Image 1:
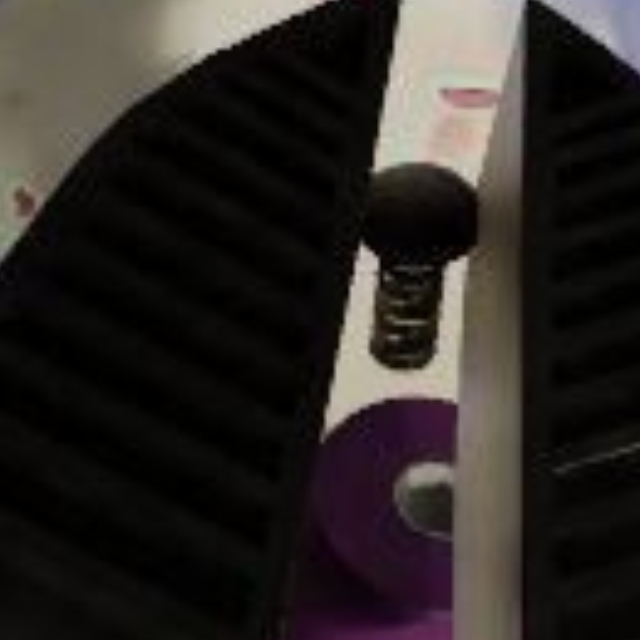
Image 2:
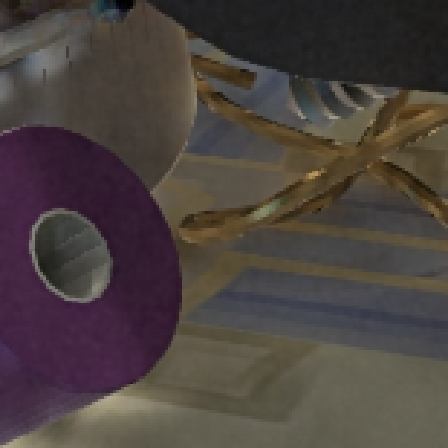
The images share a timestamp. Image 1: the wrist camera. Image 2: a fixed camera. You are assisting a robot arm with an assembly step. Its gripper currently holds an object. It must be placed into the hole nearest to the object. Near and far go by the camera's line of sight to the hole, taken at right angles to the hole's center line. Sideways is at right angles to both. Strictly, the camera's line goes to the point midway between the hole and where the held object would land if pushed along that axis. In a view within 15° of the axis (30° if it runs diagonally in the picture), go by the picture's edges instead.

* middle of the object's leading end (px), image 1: (400, 367)
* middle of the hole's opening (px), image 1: (439, 499)
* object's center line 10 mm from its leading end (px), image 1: (412, 260)
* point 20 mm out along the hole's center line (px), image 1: (522, 315)
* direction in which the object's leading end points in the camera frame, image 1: [-0.14, 0.81, 0.57]
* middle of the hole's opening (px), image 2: (70, 255)
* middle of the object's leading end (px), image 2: (287, 107)
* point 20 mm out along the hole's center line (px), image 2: (270, 141)
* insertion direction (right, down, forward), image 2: [-0.46, 0.29, 0.84]
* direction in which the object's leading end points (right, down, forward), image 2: [-0.62, 0.31, 0.72]
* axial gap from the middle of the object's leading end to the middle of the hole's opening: 15.8 mm
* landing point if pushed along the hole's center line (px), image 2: (132, 198)
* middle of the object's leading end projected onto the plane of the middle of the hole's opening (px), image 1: (339, 513)
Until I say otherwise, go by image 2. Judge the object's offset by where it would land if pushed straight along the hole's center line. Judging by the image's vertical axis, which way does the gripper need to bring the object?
Down
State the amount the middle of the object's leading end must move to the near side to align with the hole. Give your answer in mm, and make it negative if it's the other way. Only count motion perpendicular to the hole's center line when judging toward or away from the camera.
7.6
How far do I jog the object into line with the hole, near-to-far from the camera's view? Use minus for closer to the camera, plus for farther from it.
-7.6 mm
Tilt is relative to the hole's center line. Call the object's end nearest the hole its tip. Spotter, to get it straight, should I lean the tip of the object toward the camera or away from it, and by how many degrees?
Away from the camera, 11°
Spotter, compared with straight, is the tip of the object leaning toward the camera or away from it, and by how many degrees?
Toward the camera, 11°
